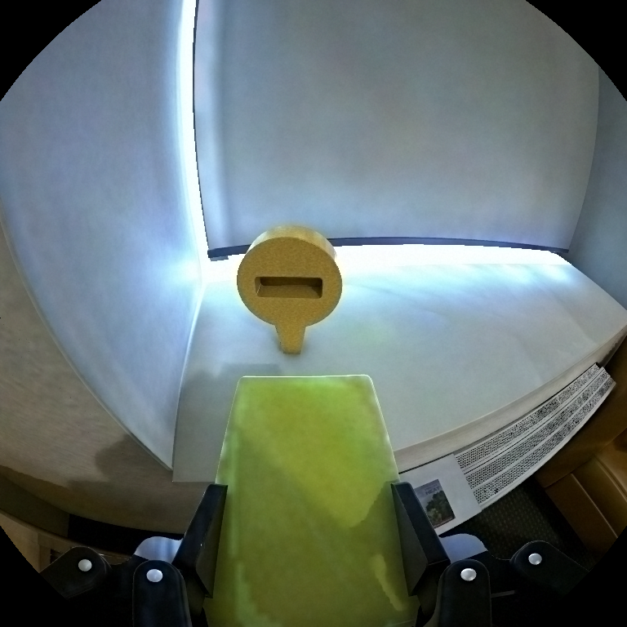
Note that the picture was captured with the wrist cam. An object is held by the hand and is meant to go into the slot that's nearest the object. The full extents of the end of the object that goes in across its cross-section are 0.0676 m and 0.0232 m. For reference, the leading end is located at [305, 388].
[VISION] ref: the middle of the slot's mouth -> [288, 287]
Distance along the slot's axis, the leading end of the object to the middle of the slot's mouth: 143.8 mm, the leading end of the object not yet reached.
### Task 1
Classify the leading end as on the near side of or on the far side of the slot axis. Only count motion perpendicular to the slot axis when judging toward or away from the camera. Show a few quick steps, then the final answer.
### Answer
Leading end at [305, 388], slot at [288, 287]
Gap along the axis ≈ 143.8 mm
Pushed straight in, it lands at [313, 263]
Its miss has a component of 27.7 px to the near side
Scale that way ≈ 0.88 px/mm
Offset = 27.7 / 0.88 = 31.5 mm
Answer: Near side
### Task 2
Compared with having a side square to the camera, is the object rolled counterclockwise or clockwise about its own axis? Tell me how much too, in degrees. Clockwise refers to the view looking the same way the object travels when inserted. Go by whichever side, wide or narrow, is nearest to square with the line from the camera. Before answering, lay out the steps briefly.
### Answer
Across its leading end, its midline runs from [243, 388] to [366, 386]
Square to the camera, that would run from [243, 388] to [366, 386]
So it's rolled about 0°
Answer: 0°
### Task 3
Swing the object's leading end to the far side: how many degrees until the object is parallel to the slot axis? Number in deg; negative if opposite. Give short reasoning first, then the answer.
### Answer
Leading end at [305, 388]
50 mm back along its center line: [307, 476]
If it were straight, that would be at [299, 481]
The difference has a component of 5.3 px to the near side
At about 0.69 px/mm, that's 5.3 / 0.69 = 7.7 mm
Its rear end leans asin(7.7 / 50) = 9° that way, so its leading end points to the far side
Answer: -9
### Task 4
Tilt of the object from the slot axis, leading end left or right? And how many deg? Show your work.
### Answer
Leading end at [305, 388]
50 mm back along its center line: [307, 476]
If it were straight, that would be at [299, 481]
The difference has a component of 6.0 px right
At about 2.47 px/mm, that's 6.0 / 2.47 = 2.4 mm
Its rear end leans asin(2.4 / 50) = 3° that way, so its leading end points left
Answer: 3° left
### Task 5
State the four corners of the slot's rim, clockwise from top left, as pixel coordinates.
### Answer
[253, 276], [323, 277], [322, 298], [256, 297]
